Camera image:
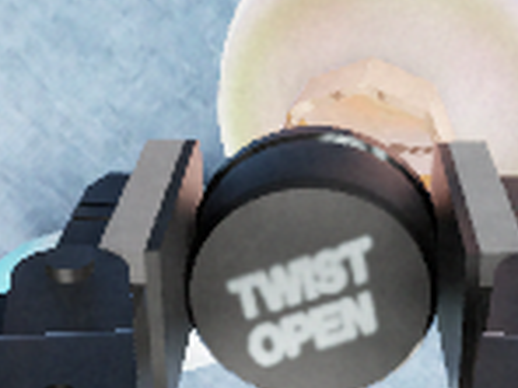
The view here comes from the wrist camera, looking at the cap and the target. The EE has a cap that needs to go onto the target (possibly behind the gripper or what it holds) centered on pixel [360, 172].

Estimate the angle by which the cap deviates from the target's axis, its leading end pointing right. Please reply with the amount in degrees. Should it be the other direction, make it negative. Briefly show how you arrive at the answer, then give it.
Leading end at [316, 239]
10 mm back along its center line: [315, 273]
If it were straight, that would be at [304, 272]
The difference has a component of 10.1 px right
At about 7.96 px/mm, that's 10.1 / 7.96 = 1.3 mm
Its tail end leans asin(1.3 / 10) = 7° that way, so its leading end points left
So: -7
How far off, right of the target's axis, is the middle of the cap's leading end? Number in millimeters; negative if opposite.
-2.8
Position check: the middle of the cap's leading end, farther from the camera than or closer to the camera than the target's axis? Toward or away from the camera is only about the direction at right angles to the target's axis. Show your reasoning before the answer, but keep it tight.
Leading end at [316, 239], target at [360, 172]
Gap along the axis ≈ 15.3 mm
Pushed straight on, it lands at [331, 196]
Its miss has a component of 32.2 px farther from the camera
Scale that way ≈ 6.32 px/mm
Offset = 32.2 / 6.32 = 5.1 mm
So: farther
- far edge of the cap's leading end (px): [283, 340]
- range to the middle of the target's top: 16.7 cm
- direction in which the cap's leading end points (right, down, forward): [0.00, -0.24, 0.97]
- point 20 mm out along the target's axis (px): [343, 228]
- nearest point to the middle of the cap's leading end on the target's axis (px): [347, 213]
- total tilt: 7 deg
